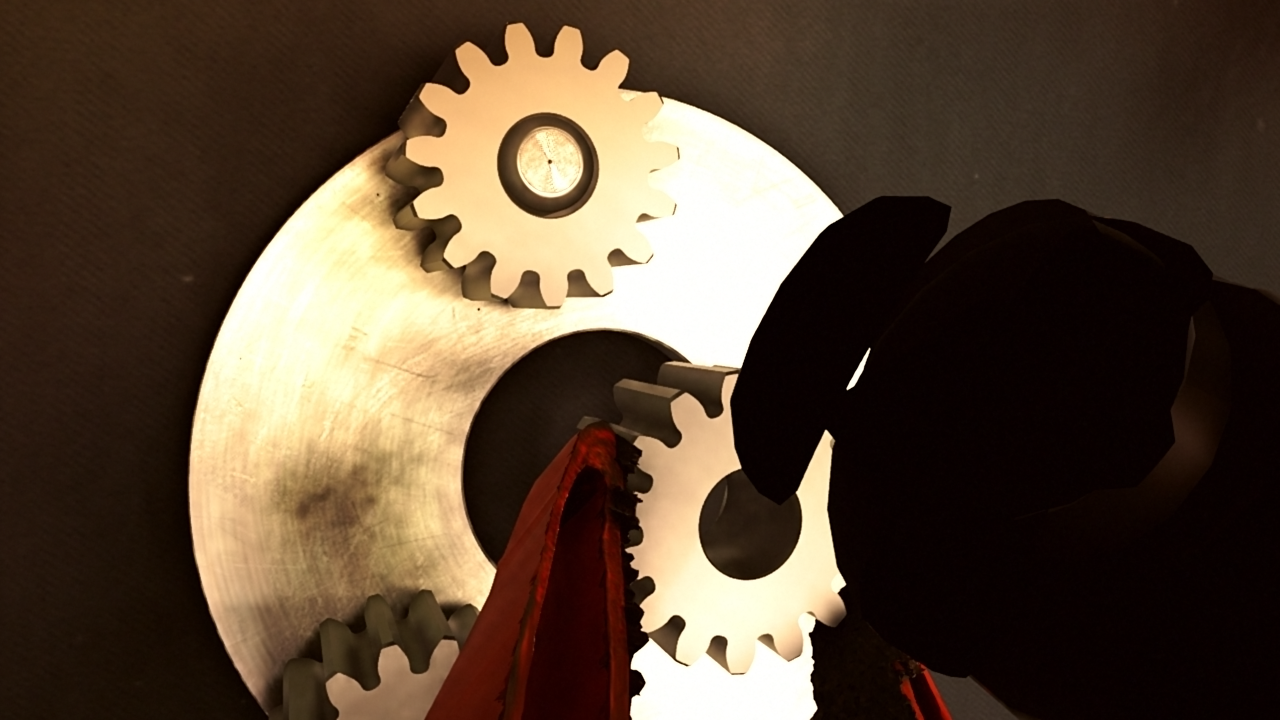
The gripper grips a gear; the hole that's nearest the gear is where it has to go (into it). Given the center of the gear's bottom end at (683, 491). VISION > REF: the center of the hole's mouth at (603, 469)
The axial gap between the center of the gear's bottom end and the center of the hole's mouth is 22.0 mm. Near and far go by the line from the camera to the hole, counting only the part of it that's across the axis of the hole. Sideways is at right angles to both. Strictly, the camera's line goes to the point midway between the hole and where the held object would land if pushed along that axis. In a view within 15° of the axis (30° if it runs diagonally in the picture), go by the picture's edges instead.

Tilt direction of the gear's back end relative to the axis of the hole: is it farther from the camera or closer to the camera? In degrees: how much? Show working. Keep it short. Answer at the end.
If it were straight, the gear would be seen about 25° from end-on
It's seen about 24° from end-on
Its back end leans 25 - 24 = 1° closer to the camera, so its leading end points farther from the camera
So: 1 deg closer

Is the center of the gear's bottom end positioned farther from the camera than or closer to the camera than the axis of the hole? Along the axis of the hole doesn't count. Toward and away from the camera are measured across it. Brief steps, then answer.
Leading end at (683, 491), hole at (603, 469)
Gap along the axis ≈ 22.0 mm
Pushed straight in, it lands at (637, 469)
Its miss has a component of 30.1 px farther from the camera
Scale that way ≈ 5.11 px/mm
Offset = 30.1 / 5.11 = 5.9 mm
So: Farther

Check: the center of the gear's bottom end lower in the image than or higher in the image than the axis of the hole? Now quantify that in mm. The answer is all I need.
2.8 mm higher
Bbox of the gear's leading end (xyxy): [557, 362, 798, 621]
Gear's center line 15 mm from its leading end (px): (721, 509)
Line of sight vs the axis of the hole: 20 deg
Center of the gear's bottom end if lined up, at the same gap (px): (645, 492)
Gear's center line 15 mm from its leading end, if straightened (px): (722, 510)
